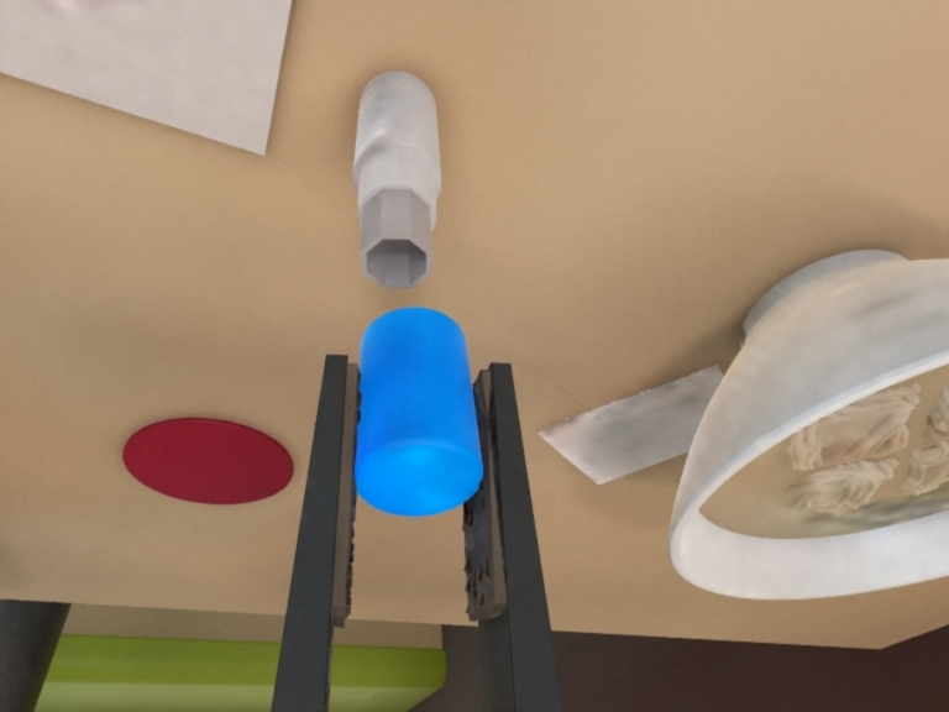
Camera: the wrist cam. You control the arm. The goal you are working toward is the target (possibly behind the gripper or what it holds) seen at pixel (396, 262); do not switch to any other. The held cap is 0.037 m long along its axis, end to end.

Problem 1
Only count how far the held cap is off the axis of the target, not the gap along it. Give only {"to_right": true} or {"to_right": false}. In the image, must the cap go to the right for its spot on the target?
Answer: {"to_right": false}
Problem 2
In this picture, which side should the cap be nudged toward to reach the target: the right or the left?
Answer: It should be nudged toward the left.
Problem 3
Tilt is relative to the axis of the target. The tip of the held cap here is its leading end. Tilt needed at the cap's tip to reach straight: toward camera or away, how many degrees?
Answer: Toward, 6°
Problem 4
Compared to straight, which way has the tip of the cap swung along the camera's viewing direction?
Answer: Away from the camera
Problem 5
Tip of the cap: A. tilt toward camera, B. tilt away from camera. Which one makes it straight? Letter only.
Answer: A
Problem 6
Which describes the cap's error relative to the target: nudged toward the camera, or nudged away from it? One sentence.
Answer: It's nudged away from the camera.
